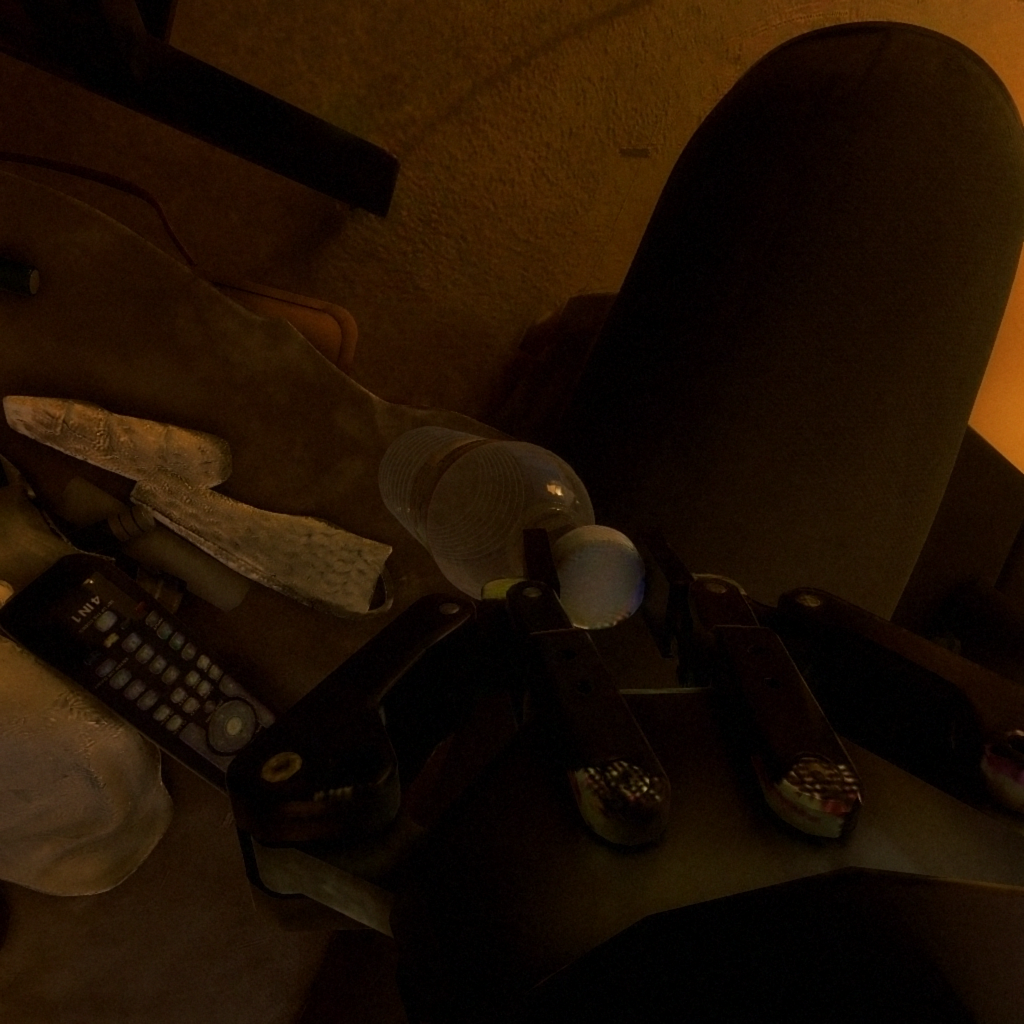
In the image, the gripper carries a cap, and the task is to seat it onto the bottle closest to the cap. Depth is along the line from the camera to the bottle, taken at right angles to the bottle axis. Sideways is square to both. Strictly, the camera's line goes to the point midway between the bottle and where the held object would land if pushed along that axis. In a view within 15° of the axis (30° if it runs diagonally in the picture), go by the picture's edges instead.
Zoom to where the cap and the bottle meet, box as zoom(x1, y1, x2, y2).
zoom(510, 480, 680, 650)
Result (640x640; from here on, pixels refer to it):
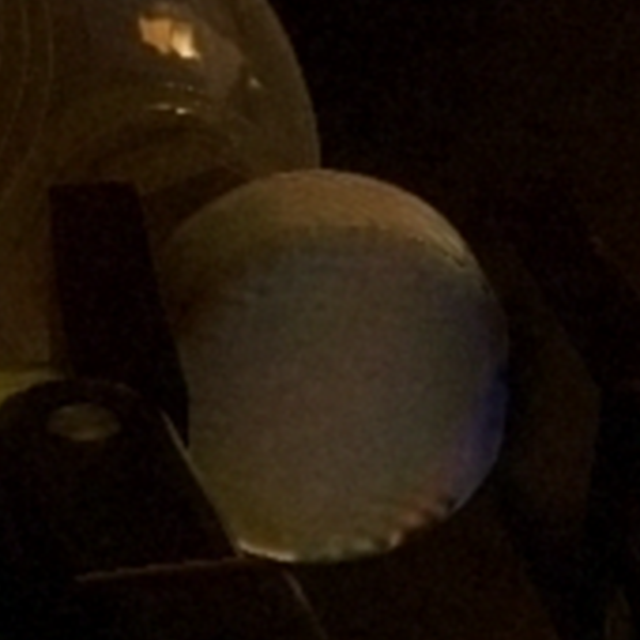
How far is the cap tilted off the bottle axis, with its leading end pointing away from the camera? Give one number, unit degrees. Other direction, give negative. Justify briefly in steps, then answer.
Leading end at [306, 341]
10 mm back along its center line: [330, 399]
If it were straight, that would be at [373, 379]
The difference has a component of 23.2 px towards the camera
At about 11.01 px/mm, that's 23.2 / 11.01 = 2.1 mm
Its rear end leans asin(2.1 / 10) = 12° that way, so its leading end points away from the camera
Final answer: 12
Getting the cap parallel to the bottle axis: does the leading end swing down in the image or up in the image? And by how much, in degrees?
17° down
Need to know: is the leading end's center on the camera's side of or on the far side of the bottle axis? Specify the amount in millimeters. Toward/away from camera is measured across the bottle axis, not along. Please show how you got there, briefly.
Leading end at [306, 341], bottle at [209, 282]
Gap along the axis ≈ 17.1 mm
Pushed straight on, it lands at [207, 284]
Its miss has a component of 0.8 px towards the camera
Scale that way ≈ 9.95 px/mm
Offset = 0.8 / 9.95 = 0.1 mm
Final answer: 0.1 mm to the camera's side
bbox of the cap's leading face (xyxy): [122, 169, 490, 503]
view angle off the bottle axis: 32°
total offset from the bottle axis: 0.2 mm
